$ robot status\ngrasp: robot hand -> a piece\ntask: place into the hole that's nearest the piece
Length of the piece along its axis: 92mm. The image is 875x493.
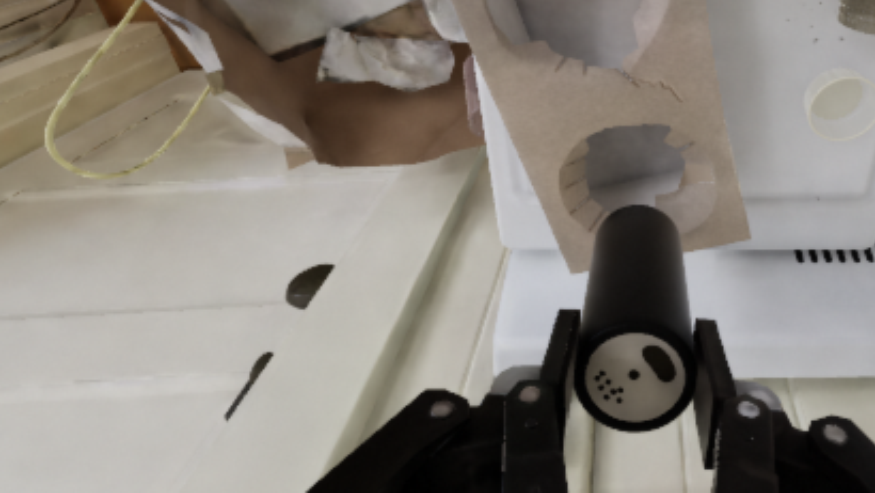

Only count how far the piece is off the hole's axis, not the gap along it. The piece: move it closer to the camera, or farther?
Closer
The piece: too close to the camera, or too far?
Too far
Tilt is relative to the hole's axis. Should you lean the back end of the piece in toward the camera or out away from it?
away
